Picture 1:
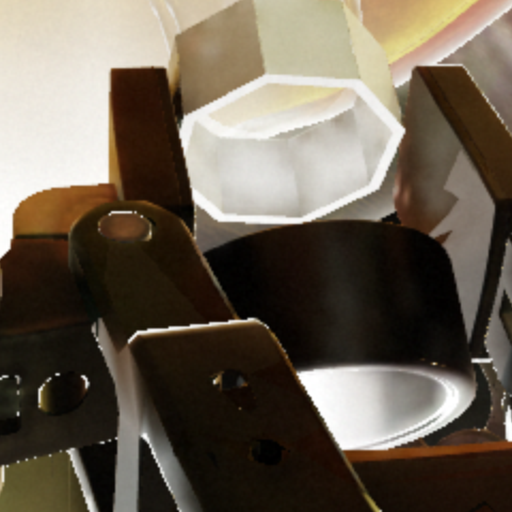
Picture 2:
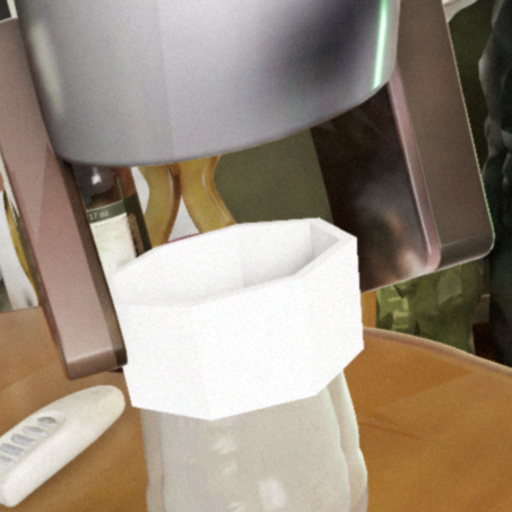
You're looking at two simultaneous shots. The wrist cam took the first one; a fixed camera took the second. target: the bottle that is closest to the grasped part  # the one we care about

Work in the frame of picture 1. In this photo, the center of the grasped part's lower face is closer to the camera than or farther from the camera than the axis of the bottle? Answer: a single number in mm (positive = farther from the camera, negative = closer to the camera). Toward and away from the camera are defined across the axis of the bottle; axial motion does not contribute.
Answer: 4
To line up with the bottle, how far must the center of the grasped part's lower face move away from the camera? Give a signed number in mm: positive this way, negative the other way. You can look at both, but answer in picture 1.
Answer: -4
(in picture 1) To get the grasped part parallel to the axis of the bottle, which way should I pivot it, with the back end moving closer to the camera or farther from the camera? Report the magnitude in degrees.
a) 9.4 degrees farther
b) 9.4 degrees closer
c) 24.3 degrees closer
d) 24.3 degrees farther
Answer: b
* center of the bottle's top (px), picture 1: (286, 154)
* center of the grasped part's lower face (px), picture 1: (306, 285)
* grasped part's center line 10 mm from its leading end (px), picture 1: (316, 363)
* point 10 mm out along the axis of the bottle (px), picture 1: (296, 217)
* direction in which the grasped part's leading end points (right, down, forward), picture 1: [-0.02, -0.80, 0.59]
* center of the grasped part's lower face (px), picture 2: (208, 106)
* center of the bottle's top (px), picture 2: (217, 259)
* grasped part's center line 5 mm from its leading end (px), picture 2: (204, 54)
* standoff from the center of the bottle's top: 17 mm
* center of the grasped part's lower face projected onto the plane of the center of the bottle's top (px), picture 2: (232, 263)
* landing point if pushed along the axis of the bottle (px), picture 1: (288, 171)
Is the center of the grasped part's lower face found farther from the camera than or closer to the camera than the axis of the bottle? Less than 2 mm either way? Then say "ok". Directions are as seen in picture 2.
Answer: closer
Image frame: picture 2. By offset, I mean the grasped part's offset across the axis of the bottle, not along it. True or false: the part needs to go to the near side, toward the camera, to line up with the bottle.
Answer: False
